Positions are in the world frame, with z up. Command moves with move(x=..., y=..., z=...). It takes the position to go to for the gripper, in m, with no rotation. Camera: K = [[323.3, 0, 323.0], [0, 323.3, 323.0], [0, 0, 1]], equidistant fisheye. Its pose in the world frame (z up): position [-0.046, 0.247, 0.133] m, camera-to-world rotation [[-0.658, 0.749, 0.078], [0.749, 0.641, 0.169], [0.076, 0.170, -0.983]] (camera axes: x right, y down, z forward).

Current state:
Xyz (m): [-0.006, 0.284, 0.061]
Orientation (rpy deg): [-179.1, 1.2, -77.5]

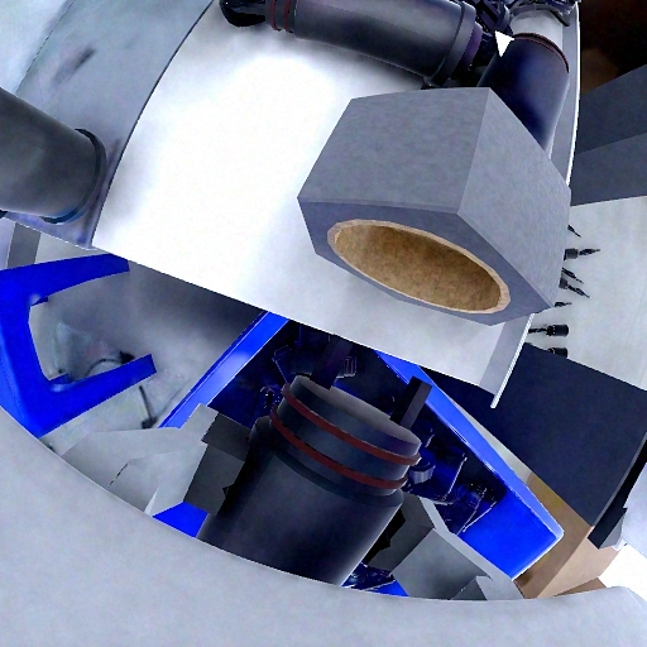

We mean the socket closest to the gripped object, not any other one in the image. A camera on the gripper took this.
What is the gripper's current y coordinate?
0.284
